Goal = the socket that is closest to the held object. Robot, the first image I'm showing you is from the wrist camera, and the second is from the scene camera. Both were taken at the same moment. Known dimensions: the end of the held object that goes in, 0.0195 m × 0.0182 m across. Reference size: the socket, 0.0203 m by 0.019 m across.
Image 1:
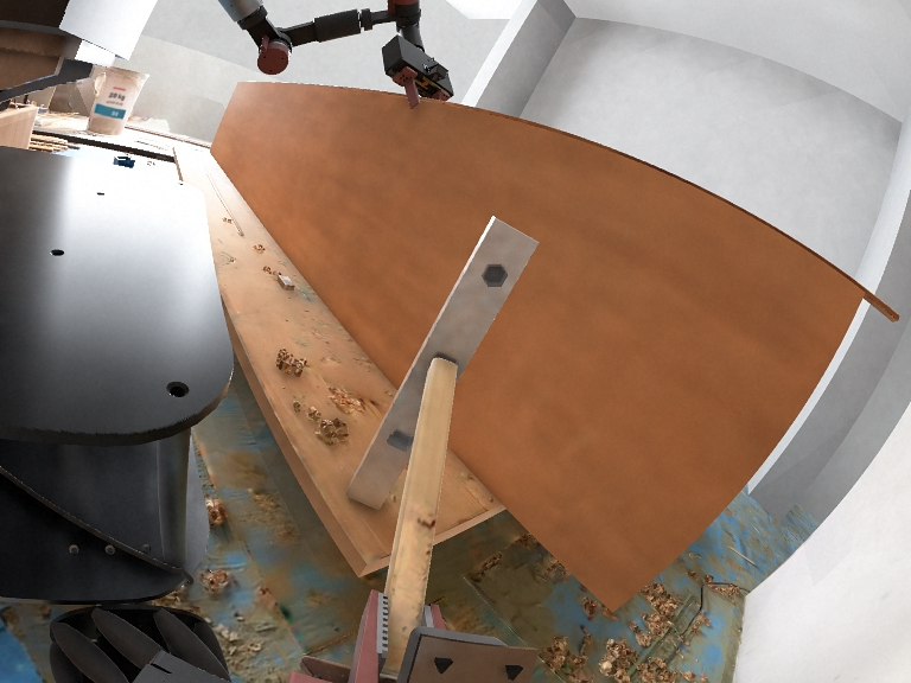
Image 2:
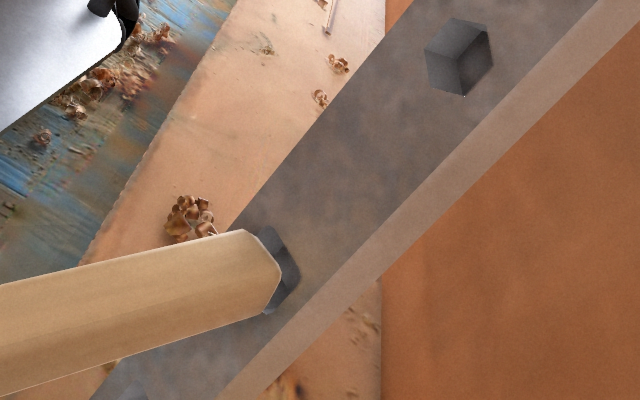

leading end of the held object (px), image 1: x=442, y=367
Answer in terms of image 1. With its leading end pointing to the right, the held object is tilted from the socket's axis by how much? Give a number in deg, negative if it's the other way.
2
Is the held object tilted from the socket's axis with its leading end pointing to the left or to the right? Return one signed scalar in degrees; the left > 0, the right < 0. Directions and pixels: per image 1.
-2
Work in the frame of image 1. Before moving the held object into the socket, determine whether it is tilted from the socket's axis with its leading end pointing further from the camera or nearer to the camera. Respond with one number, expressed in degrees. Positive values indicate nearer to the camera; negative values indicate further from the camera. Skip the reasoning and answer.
12
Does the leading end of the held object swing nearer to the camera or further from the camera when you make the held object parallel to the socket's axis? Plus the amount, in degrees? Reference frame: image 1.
further, 12 degrees
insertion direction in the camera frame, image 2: [0.64, 0.02, 0.77]
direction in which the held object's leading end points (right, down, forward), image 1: [0.07, -0.53, 0.85]
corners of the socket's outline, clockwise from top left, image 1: x=436, y=349, x=460, y=361, x=449, y=381, x=425, y=370
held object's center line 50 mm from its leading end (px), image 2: x=89, y=316
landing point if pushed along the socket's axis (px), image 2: x=267, y=268
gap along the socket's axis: 3.7 mm
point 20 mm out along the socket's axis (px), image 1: x=441, y=377
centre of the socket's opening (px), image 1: x=443, y=365
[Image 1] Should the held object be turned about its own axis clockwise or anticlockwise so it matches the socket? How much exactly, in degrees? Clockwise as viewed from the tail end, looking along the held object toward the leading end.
clockwise, 6 degrees
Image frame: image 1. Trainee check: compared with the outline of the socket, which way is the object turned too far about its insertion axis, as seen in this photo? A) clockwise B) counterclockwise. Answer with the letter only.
B
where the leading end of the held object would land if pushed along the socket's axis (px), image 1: x=442, y=365
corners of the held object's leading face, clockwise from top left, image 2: x=251, y=226, x=287, y=272, x=265, y=312, x=232, y=266
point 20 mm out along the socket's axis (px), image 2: x=214, y=274
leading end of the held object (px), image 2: x=258, y=269
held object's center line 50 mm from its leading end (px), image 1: x=435, y=412
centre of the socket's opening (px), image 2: x=267, y=269
